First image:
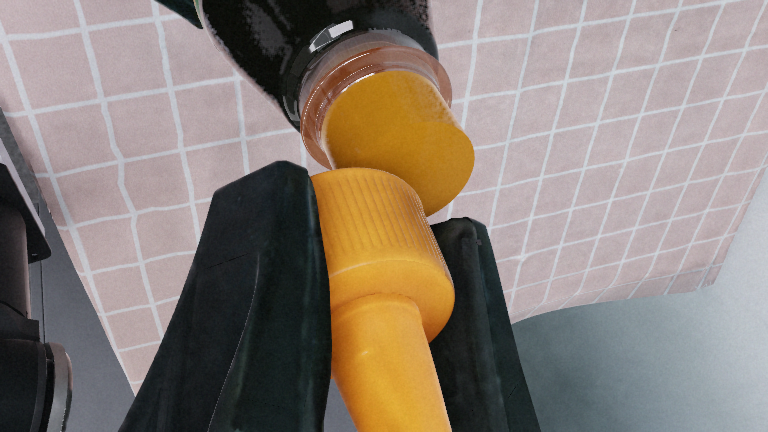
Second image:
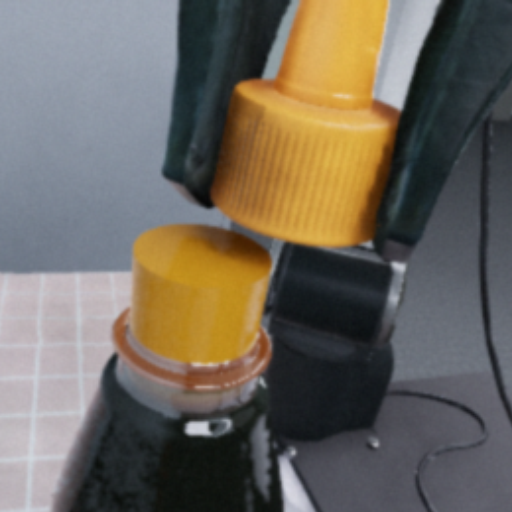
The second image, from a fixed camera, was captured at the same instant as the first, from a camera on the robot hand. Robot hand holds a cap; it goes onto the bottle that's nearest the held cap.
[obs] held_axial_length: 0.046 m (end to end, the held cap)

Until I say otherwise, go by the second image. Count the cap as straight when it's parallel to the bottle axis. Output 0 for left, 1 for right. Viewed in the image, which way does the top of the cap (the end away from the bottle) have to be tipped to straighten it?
0
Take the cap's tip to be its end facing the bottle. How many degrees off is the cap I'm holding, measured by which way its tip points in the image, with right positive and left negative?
-2°
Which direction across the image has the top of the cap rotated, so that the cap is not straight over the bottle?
Right
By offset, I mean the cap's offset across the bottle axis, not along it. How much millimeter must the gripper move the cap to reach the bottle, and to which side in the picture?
15.1 mm to the left
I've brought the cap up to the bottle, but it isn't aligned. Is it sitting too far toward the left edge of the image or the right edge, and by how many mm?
The right edge, 15.1 mm
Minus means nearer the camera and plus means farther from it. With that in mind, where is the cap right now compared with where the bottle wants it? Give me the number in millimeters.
+7.6 mm
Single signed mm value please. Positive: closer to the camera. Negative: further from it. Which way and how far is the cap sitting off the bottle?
-7.6
